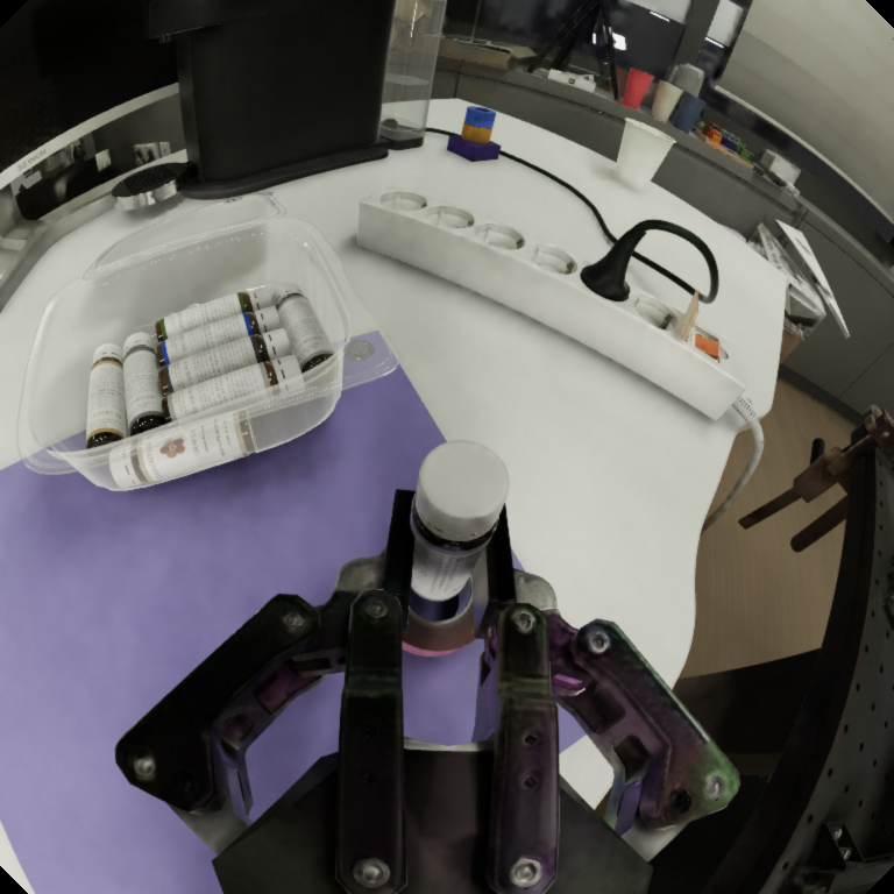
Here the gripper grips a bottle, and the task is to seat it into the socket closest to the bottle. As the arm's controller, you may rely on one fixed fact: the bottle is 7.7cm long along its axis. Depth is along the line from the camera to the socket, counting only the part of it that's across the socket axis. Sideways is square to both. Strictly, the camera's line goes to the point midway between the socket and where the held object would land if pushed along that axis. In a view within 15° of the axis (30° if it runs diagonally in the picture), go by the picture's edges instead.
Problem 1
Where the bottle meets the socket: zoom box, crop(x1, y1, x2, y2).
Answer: crop(340, 450, 540, 650)
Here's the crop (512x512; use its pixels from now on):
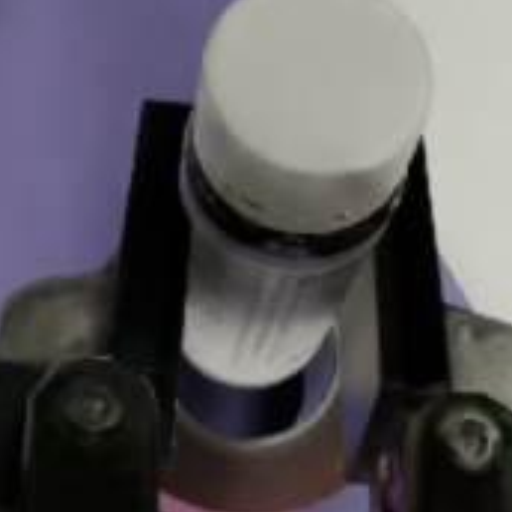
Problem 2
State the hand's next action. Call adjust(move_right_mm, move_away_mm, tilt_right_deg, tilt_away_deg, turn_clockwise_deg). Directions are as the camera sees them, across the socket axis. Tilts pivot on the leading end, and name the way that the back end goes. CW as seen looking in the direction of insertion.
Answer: adjust(3.4, -3.7, 4, 0, 0)
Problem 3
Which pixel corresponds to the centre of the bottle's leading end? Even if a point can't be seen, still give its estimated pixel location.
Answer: (246, 318)
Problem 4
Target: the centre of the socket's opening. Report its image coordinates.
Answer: (251, 353)
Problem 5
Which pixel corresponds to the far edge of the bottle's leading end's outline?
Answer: (282, 257)
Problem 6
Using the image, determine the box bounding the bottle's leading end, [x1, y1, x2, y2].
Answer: [170, 247, 321, 391]
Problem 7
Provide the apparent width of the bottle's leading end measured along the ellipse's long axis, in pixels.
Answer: 152 px
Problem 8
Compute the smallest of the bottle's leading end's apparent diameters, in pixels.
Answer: 143 px
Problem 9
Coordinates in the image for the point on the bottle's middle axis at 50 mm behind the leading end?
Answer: (285, 187)
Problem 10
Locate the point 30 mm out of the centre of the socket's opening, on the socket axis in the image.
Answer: (285, 300)
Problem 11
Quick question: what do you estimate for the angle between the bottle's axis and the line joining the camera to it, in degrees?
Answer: 18°
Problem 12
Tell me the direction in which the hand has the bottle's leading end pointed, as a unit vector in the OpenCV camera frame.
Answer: [-0.11, 0.56, 0.82]
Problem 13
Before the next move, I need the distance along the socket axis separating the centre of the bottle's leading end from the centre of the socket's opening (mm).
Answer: 2 mm
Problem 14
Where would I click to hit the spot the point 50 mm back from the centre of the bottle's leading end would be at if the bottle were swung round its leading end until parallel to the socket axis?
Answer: (309, 201)
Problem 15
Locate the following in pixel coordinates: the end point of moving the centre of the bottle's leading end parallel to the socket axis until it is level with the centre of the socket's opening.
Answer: (243, 322)
